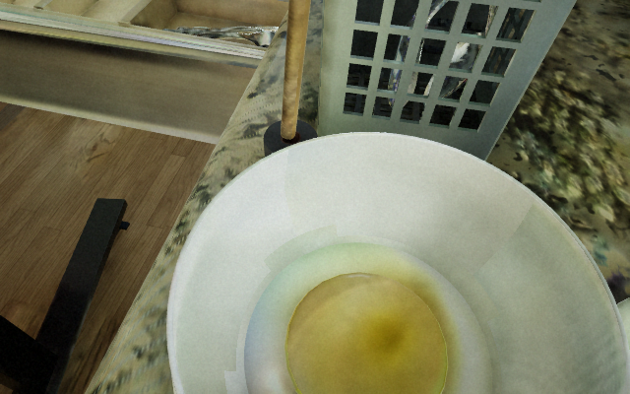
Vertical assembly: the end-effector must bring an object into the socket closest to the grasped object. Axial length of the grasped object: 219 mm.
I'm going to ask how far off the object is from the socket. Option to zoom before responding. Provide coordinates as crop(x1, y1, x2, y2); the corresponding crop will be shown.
crop(230, 30, 390, 190)
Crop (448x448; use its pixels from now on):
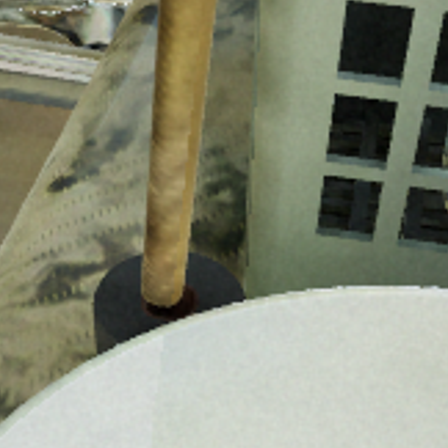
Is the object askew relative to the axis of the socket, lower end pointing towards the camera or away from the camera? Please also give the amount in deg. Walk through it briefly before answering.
If it were straight, the object would be seen about 47° from end-on
It's seen about 36° from end-on
Its upper end leans 47 - 36 = 11° towards the camera, so its lower end points away from the camera
So: away, 11 deg
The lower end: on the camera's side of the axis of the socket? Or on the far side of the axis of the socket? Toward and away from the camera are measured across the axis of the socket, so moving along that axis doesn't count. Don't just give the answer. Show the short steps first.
Lower end at x=161, y=292, socket at x=169, y=300
Gap along the axis ≈ 10.0 mm
Pushed straight in, it lands at x=162, y=347
Its miss has a component of 47.3 px towards the camera
Scale that way ≈ 5.27 px/mm
Offset = 47.3 / 5.27 = 9.0 mm
So: camera's side
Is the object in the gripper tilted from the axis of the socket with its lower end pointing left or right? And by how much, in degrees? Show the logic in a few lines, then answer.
Lower end at x=161, y=292
30 mm back along its center line: x=177, y=117
If it were straight, that would be at x=159, y=80
The difference has a component of 17.7 px right
At about 9.73 px/mm, that's 17.7 / 9.73 = 1.8 mm
Its upper end leans asin(1.8 / 30) = 3° that way, so its lower end points left
So: left, 3 deg
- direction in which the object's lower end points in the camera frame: [-0.11, 0.46, 0.88]
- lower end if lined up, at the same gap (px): x=169, y=244
